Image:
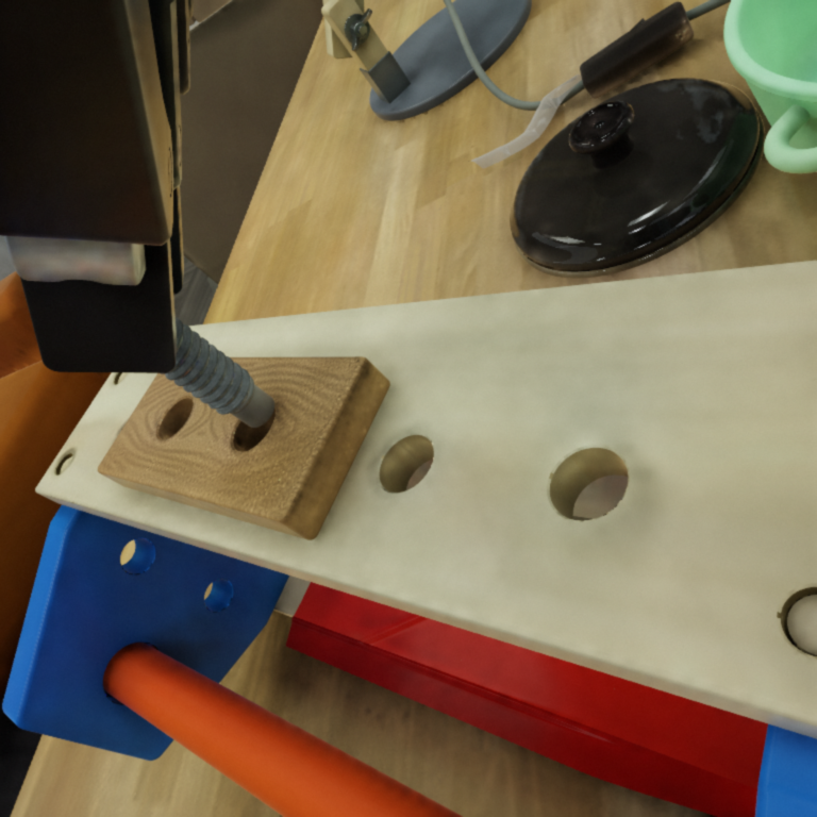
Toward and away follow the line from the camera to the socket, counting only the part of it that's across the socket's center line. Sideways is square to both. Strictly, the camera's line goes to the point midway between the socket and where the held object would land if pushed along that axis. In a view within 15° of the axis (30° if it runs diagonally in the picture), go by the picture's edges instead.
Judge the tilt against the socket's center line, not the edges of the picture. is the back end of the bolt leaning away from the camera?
no

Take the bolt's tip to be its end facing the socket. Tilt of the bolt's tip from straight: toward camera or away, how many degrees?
Away, 4°

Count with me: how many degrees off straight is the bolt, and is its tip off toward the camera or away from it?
4 degrees, away from the camera.

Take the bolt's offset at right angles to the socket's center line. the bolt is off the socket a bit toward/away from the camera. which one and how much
toward, 1.0 mm

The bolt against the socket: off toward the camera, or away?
toward the camera

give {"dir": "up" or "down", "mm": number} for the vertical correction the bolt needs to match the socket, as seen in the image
{"dir": "down", "mm": 3.8}
